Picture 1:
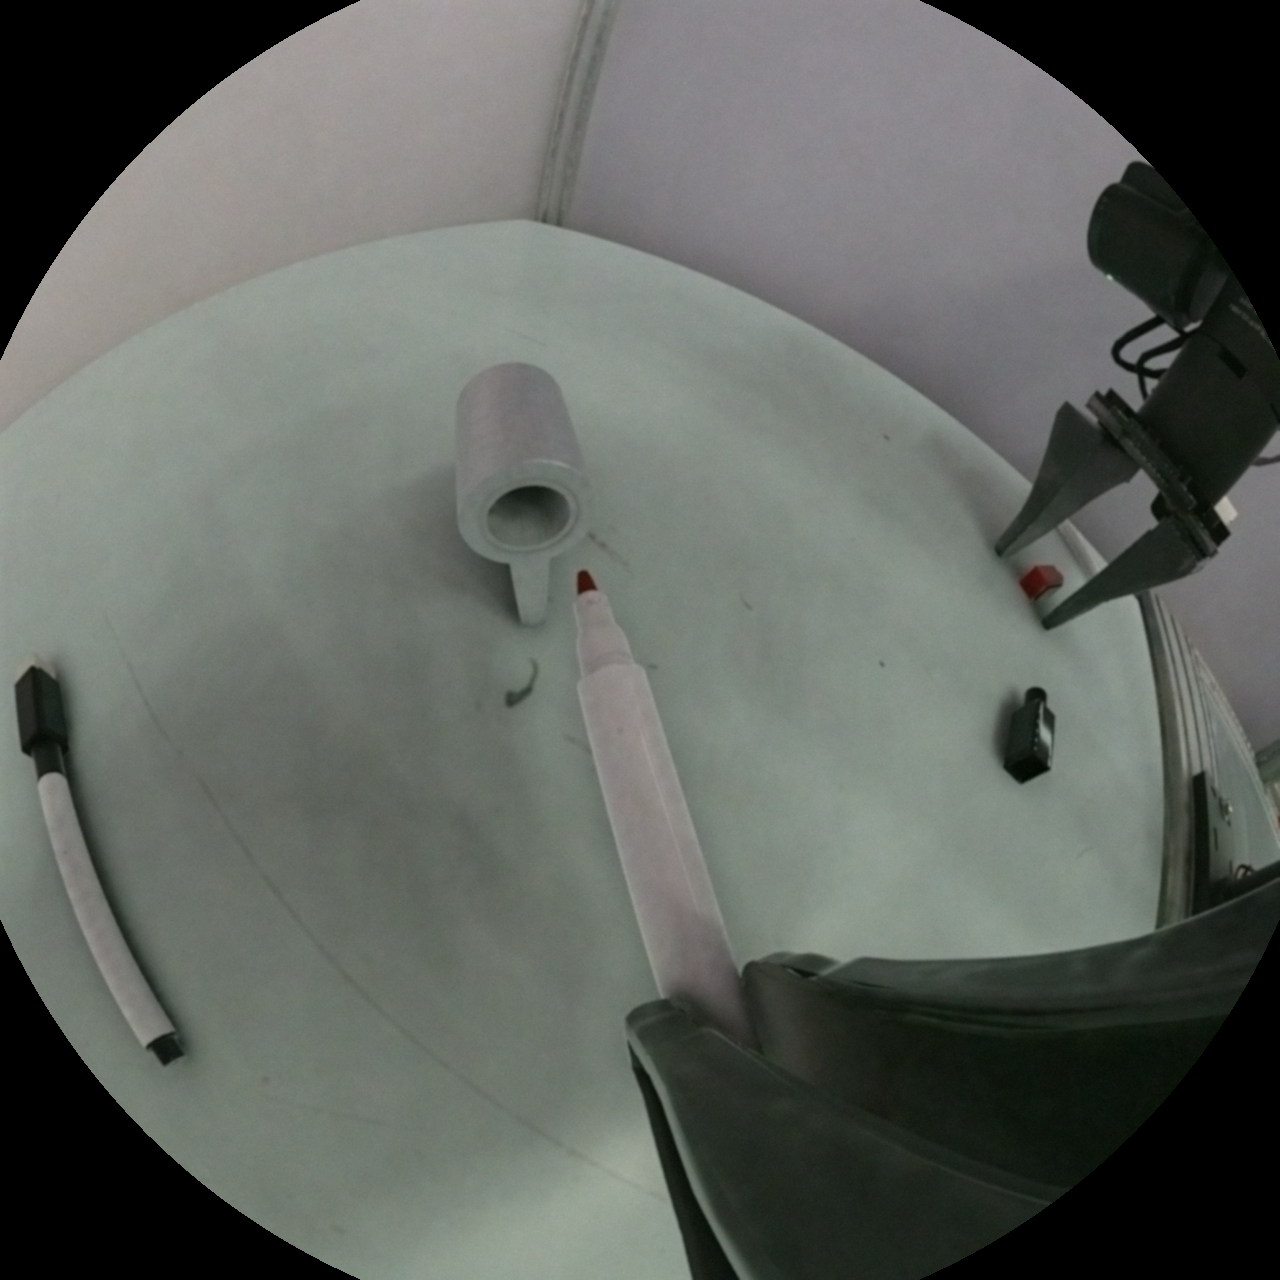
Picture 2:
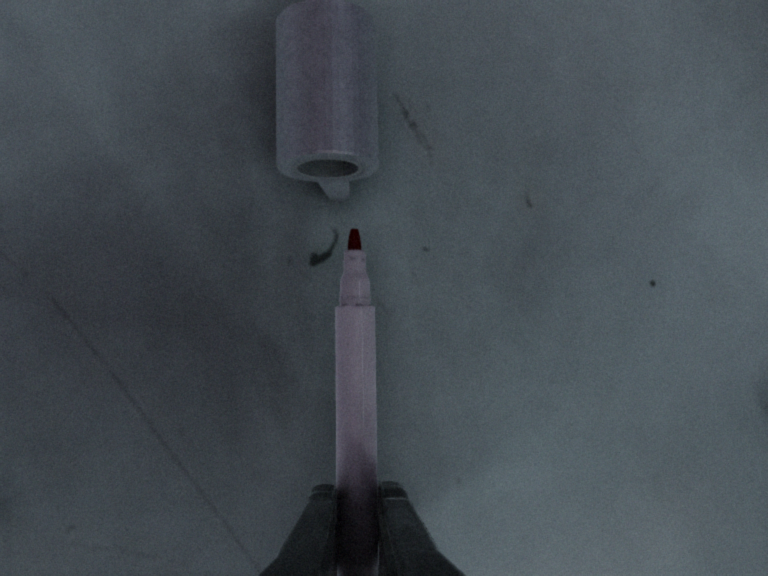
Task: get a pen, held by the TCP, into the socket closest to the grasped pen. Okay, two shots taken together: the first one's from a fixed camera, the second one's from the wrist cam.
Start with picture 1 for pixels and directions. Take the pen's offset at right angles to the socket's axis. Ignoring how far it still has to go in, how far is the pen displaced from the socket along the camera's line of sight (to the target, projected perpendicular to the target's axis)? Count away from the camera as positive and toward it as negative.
-1.0 mm

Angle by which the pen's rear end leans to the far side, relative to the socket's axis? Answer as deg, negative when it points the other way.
0

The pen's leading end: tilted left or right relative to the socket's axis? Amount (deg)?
Right, 1°

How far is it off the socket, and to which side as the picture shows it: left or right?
6.4 mm to the right

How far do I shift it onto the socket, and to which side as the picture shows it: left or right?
6.4 mm to the left
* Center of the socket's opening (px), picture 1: (528, 517)
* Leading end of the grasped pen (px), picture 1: (582, 572)
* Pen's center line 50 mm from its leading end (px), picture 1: (680, 922)
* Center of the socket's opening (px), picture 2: (328, 168)
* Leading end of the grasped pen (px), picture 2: (354, 228)
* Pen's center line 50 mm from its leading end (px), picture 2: (356, 447)
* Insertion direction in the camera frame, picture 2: [-0.02, -0.99, 0.10]
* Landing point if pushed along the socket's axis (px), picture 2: (353, 165)
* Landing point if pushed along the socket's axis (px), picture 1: (564, 505)

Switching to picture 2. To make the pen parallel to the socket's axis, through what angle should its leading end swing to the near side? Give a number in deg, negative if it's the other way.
0
